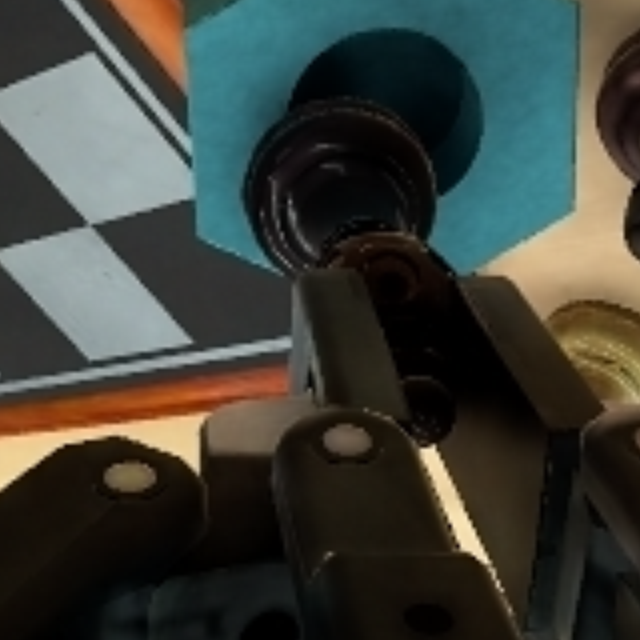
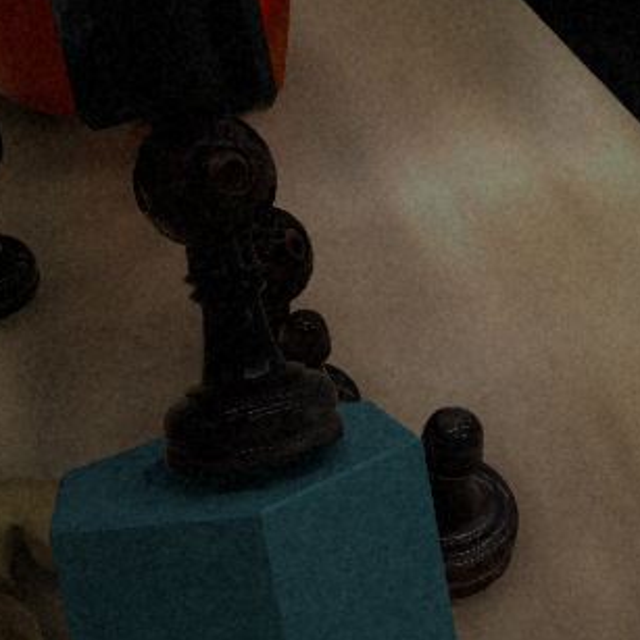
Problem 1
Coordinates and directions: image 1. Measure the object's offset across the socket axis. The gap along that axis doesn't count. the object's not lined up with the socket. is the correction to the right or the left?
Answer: to the right
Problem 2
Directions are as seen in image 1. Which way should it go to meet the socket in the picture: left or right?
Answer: Right
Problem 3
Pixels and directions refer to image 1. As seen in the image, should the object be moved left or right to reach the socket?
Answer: Right
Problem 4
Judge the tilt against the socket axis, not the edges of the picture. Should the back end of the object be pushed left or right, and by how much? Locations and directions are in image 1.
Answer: Left, 2°
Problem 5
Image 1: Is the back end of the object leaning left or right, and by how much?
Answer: Right, 2°
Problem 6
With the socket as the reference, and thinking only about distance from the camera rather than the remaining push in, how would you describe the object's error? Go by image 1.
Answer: Further from the camera than the target
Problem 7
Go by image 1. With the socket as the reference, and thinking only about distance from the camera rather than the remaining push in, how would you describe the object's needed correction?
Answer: Closer to the camera
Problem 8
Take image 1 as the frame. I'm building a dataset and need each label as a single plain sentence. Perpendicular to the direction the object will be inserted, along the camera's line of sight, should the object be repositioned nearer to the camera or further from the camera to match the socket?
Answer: It should be repositioned nearer to the camera.
